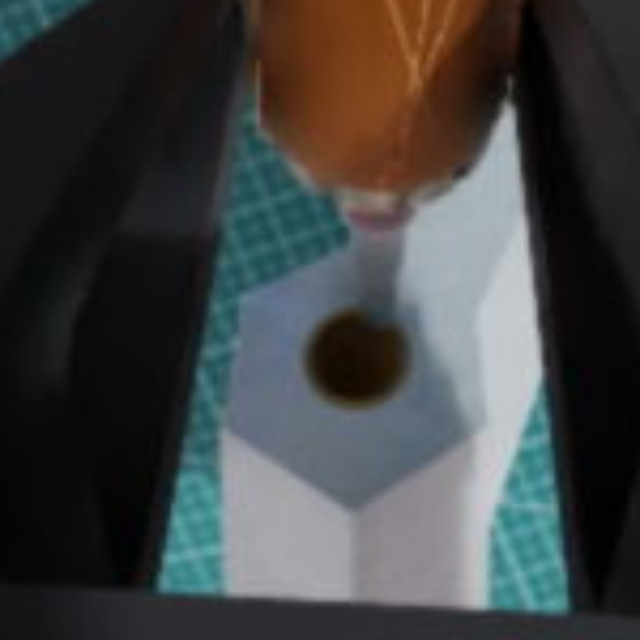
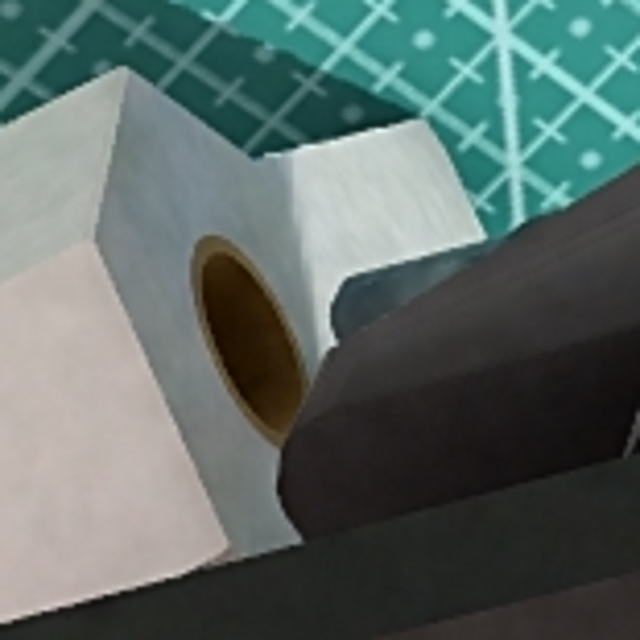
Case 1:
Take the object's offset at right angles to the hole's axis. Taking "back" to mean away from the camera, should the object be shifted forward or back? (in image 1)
forward

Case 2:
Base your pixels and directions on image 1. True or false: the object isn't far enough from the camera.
False

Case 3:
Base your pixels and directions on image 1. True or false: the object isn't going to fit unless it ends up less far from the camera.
True

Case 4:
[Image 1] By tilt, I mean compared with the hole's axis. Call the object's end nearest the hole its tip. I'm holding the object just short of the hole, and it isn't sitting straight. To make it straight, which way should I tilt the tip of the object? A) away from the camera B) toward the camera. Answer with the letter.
B

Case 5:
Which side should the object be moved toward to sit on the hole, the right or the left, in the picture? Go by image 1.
left
